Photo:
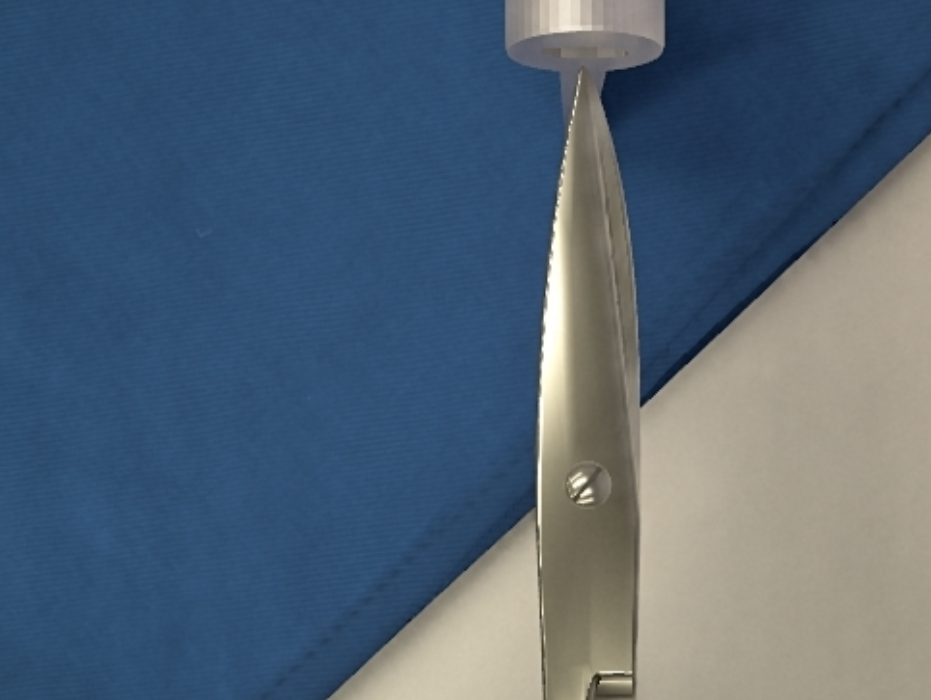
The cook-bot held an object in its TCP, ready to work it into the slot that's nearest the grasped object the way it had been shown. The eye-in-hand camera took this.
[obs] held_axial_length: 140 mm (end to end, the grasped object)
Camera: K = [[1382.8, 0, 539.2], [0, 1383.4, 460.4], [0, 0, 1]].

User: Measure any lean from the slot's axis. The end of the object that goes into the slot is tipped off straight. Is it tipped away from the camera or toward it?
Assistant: away

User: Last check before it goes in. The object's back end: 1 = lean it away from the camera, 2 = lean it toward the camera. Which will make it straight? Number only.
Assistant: 1

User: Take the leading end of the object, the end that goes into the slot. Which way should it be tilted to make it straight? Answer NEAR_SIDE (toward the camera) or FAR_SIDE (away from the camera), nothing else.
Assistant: NEAR_SIDE
